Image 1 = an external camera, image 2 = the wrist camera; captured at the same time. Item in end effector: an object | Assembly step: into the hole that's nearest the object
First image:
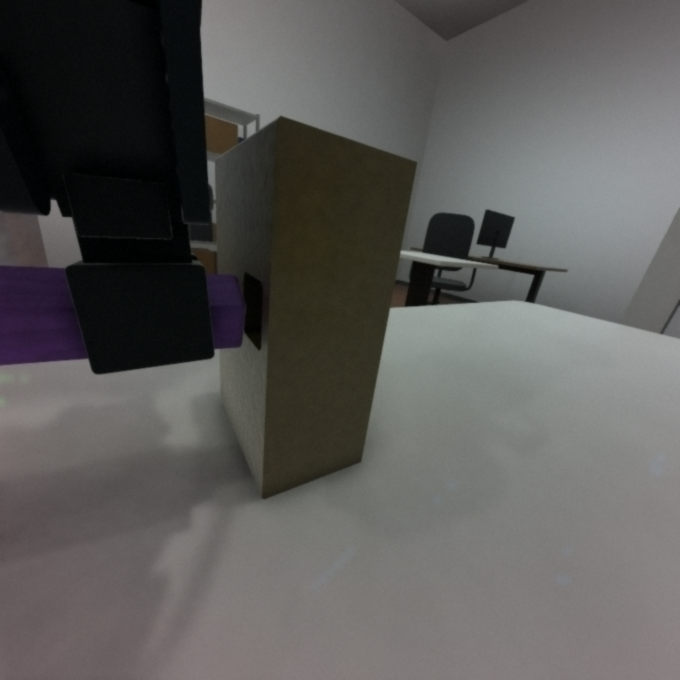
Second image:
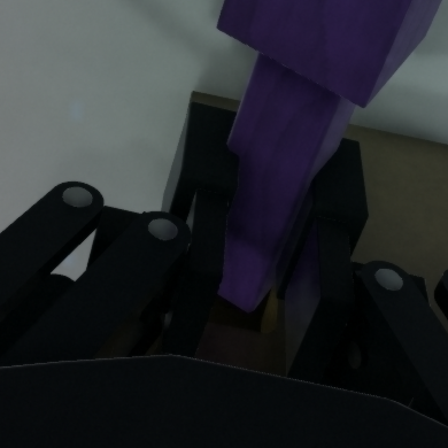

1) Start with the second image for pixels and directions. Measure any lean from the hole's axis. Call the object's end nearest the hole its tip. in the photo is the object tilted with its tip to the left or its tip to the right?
left

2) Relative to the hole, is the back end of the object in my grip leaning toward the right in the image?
Yes

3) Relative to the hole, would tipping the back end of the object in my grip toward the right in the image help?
No

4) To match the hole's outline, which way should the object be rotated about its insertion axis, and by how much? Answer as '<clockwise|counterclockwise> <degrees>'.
counterclockwise 24
